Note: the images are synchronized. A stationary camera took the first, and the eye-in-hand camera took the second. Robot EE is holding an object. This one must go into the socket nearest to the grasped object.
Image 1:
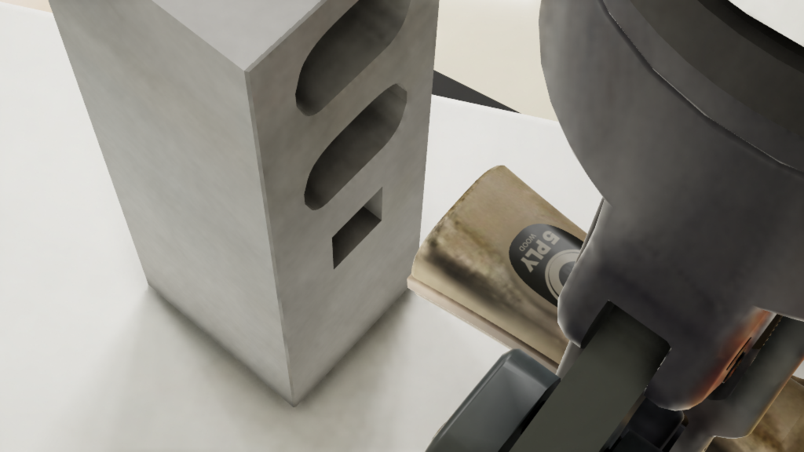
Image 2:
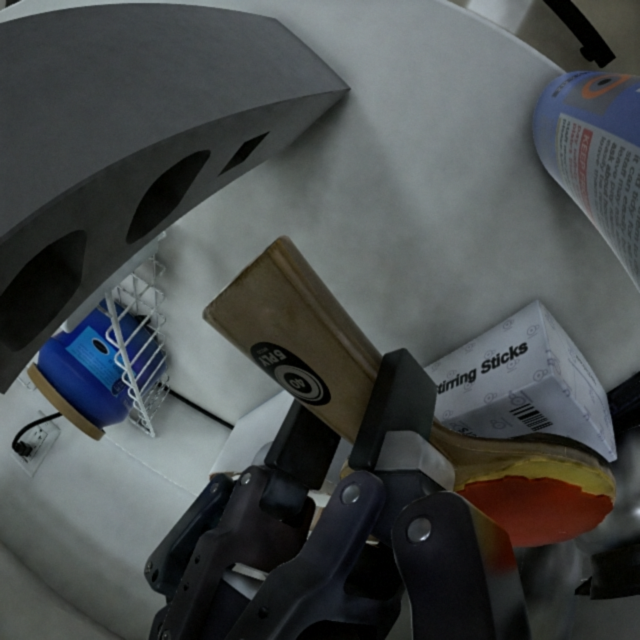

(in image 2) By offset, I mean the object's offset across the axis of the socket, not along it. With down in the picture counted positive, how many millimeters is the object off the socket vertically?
0.6 mm
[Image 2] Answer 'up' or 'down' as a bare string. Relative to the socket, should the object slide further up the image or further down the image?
up
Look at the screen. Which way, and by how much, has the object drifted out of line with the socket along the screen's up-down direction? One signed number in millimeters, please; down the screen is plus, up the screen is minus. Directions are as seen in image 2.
+0.6 mm
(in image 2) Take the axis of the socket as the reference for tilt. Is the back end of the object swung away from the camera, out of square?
No
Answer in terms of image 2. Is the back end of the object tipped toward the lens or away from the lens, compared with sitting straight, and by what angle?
Toward the lens, 2°
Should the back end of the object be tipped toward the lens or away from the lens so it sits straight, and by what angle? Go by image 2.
Away from the lens, 2°
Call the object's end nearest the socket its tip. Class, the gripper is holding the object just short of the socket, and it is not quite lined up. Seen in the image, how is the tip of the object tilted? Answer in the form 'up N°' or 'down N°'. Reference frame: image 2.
up 3°
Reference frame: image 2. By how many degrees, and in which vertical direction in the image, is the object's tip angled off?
3° up
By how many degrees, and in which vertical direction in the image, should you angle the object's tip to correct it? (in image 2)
3° down
